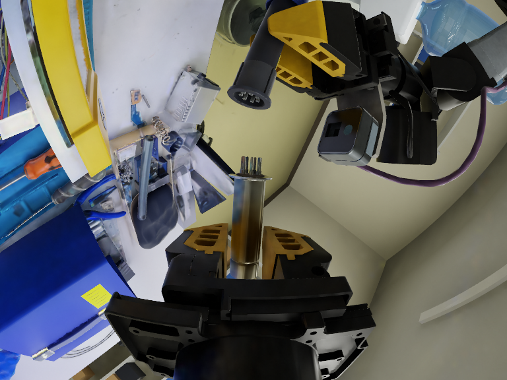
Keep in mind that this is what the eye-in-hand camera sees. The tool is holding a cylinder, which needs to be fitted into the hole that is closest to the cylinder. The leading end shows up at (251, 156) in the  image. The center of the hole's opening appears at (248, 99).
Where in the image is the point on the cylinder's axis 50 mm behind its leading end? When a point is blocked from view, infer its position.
(246, 229)
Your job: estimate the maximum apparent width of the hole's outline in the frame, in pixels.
32 px
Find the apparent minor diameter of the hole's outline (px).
12 px
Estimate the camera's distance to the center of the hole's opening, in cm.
15.4 cm
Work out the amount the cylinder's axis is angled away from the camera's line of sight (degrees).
90°
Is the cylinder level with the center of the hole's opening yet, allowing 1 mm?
No
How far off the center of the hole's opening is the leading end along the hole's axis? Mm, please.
34.5 mm
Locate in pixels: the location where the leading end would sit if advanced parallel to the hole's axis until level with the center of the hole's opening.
(267, 110)
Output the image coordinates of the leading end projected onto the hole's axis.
(231, 148)
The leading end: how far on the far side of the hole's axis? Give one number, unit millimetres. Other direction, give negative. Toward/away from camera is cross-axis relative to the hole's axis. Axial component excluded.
7.2
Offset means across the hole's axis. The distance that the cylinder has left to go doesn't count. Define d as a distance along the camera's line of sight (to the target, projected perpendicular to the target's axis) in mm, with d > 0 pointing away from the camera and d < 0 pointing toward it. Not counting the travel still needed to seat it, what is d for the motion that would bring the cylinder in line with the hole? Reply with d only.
-7.2
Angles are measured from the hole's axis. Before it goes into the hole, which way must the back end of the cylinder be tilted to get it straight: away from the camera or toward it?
The back end must be tilted 8° toward the camera.
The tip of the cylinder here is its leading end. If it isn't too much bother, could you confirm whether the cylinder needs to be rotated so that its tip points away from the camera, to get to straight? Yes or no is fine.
Yes
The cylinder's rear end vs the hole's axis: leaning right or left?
Right
